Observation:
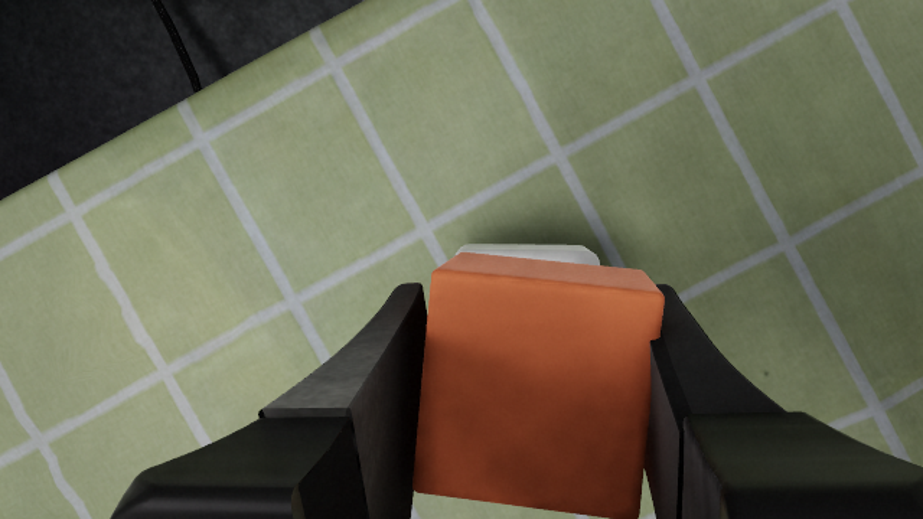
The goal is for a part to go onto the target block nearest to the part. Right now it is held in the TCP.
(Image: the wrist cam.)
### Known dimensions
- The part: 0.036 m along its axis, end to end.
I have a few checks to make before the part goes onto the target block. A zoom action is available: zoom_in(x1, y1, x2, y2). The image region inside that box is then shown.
zoom_in(360, 199, 680, 519)
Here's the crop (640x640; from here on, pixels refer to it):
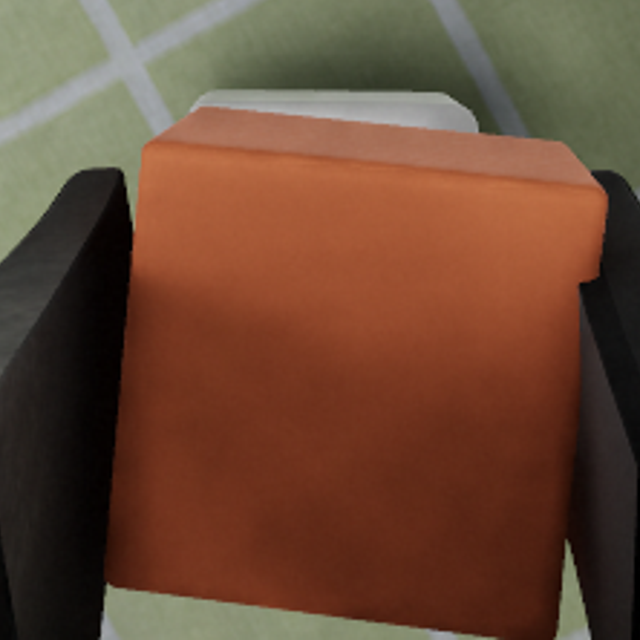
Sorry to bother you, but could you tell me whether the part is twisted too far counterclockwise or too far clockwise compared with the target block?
Clockwise
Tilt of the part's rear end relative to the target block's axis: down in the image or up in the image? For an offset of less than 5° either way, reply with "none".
none
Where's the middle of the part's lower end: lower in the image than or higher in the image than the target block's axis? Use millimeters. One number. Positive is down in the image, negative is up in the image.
+0.8
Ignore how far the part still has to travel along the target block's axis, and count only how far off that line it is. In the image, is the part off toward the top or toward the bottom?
Bottom
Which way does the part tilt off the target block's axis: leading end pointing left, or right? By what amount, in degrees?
Right, 4°
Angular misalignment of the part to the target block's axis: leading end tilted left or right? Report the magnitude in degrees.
Right, 4°
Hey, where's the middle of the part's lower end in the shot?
[362, 305]
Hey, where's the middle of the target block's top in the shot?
[330, 247]
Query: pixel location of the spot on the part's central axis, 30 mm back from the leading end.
[353, 378]
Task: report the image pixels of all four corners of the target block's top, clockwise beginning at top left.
[188, 107], [477, 111], [471, 385], [185, 379]
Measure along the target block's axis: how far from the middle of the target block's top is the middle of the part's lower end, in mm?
Unclear when looking along the axis: about 18 to 39 mm. A side view would settle it.
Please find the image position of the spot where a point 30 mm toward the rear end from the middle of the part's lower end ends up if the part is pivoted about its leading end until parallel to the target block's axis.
[382, 374]
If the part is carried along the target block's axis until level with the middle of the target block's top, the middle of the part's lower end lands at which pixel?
[347, 254]
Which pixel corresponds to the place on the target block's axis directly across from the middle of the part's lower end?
[341, 297]
